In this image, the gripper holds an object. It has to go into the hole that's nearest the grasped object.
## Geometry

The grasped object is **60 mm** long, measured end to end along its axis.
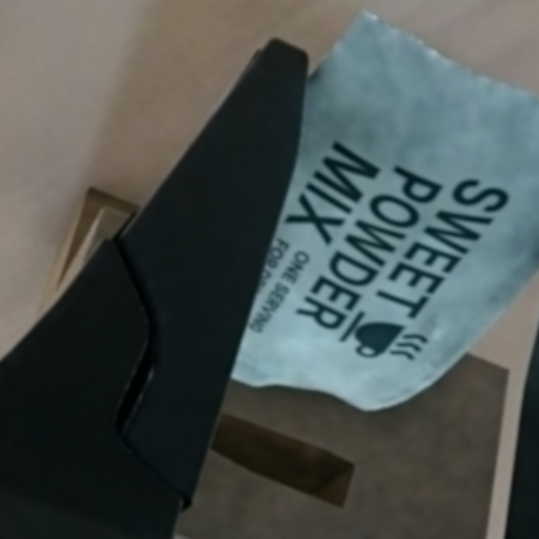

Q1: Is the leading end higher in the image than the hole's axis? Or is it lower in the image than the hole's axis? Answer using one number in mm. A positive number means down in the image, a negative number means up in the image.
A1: -3

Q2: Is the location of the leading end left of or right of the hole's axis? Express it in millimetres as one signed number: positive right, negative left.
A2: -4

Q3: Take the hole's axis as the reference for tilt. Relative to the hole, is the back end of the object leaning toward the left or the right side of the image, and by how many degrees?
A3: Toward the right side, 6 degrees

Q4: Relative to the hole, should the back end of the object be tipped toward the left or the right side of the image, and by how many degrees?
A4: Toward the left side, 6 degrees

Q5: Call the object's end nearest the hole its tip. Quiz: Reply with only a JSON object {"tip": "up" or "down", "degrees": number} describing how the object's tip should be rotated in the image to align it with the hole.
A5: {"tip": "up", "degrees": 7}

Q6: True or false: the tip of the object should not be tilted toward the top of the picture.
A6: False

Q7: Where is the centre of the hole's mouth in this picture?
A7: [231, 437]

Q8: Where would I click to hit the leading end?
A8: [241, 370]

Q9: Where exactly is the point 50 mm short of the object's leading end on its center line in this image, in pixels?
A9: [464, 144]

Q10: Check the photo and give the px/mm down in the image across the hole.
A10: 7.8

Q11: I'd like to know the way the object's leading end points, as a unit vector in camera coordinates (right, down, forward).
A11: [-0.43, 0.60, 0.67]

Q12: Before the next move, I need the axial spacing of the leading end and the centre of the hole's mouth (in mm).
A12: 16 mm

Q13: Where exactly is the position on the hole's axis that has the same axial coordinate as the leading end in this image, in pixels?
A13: [273, 399]

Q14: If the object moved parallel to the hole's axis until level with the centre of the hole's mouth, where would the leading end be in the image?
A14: [202, 410]
